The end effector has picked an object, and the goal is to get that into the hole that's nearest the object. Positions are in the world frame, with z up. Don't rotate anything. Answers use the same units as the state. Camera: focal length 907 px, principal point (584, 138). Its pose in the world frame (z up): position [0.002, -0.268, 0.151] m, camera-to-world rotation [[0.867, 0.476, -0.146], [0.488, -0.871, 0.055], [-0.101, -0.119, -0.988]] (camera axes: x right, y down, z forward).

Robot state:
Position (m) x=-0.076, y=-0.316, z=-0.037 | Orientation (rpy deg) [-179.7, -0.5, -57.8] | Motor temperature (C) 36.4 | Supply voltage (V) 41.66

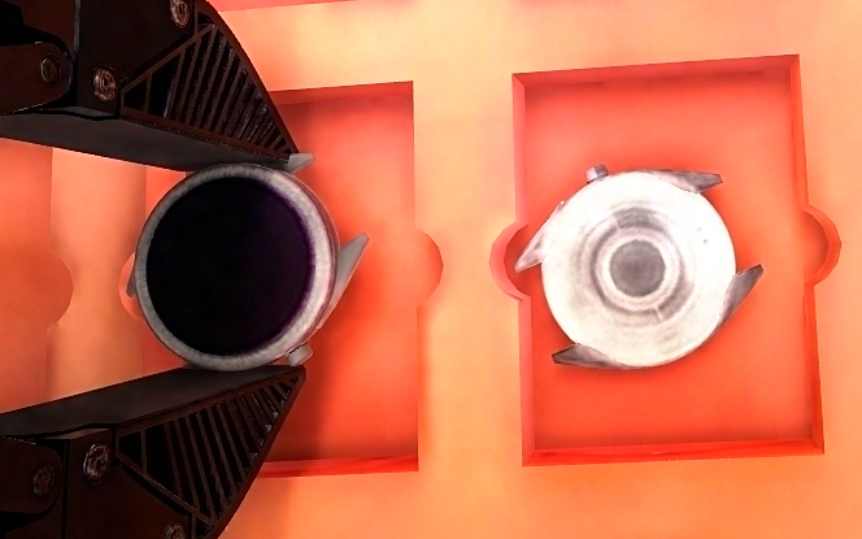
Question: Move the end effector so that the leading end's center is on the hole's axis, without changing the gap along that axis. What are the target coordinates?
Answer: x=-0.070, y=-0.316, z=-0.037

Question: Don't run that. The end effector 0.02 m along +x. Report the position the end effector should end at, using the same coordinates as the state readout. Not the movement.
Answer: x=-0.056, y=-0.316, z=-0.037
